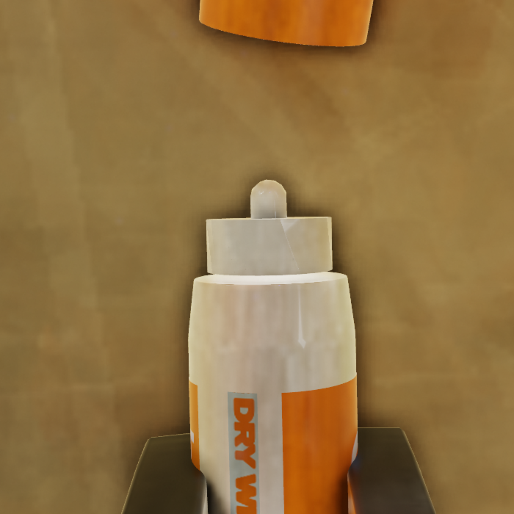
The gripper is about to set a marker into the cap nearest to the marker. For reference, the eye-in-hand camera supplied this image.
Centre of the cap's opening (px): (283, 29)
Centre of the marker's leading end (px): (268, 179)
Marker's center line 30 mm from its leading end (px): (274, 470)
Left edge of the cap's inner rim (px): (207, 19)
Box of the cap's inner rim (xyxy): [207, 16, 358, 44]
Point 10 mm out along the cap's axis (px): (270, 135)
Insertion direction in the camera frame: [0.13, -0.92, -0.37]
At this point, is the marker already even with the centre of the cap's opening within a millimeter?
No
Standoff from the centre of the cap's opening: 15 mm
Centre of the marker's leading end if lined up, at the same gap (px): (264, 187)
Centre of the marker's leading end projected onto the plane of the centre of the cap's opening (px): (286, 26)
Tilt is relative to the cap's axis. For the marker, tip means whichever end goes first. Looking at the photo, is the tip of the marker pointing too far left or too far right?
It's pointing too far left.
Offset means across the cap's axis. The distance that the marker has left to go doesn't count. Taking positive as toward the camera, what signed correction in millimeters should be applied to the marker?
+3 mm
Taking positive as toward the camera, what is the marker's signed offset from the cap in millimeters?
-3 mm
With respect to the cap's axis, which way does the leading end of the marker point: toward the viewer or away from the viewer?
Away
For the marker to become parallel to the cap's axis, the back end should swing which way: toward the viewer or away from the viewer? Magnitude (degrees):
Away, 19 degrees
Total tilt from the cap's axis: 20 degrees
